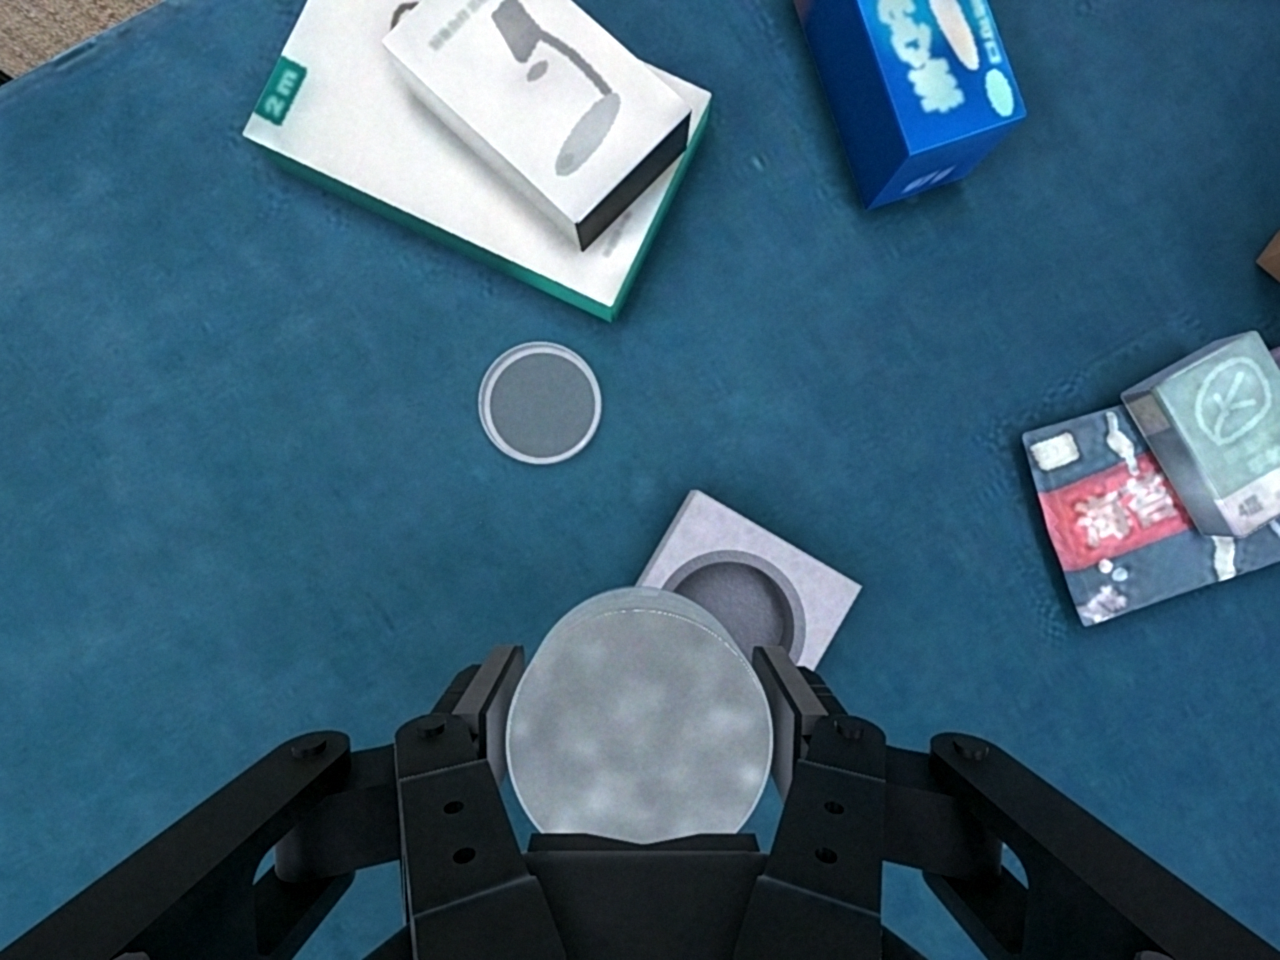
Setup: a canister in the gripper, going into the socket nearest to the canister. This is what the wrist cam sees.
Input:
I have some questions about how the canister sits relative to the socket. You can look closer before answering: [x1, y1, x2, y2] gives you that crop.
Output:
[310, 300, 900, 890]
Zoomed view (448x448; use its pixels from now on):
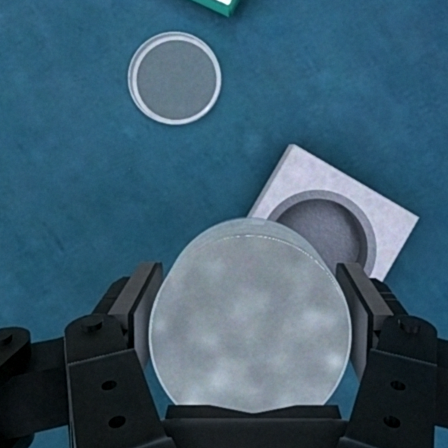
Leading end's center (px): (249, 296)
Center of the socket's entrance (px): (317, 248)
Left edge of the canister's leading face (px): (169, 297)
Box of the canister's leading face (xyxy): [169, 217, 328, 377]
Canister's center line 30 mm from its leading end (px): (250, 334)
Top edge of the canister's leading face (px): (249, 216)
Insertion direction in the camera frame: [0.00, 0.02, 1.00]
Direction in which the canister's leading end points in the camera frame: [-0.02, 0.02, 1.00]
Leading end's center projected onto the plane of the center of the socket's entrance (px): (249, 237)

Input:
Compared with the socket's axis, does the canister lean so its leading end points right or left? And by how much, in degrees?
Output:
Left, 1 degree

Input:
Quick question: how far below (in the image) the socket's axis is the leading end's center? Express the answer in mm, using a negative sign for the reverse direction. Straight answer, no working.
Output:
-6.4

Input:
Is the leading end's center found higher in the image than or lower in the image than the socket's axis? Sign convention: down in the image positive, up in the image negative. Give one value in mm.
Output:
-6.4

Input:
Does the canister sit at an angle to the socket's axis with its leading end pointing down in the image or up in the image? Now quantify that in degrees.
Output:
0 degrees
